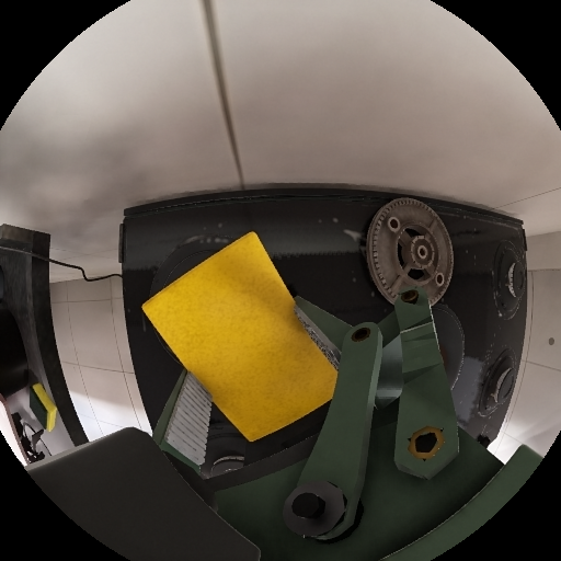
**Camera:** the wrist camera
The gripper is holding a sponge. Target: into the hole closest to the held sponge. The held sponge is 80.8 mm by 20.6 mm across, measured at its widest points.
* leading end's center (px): [296, 411]
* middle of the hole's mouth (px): [327, 427]
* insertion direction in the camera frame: [0.55, 0.84, 0.03]
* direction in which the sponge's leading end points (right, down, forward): [0.52, 0.85, 0.12]
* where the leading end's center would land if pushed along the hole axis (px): [313, 431]

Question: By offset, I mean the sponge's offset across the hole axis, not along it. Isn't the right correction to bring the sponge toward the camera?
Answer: Yes

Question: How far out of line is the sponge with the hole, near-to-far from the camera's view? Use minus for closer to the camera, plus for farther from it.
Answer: +6.8 mm

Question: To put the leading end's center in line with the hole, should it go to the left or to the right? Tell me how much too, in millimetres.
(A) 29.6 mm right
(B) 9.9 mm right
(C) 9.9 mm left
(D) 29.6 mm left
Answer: B
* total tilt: 5 degrees
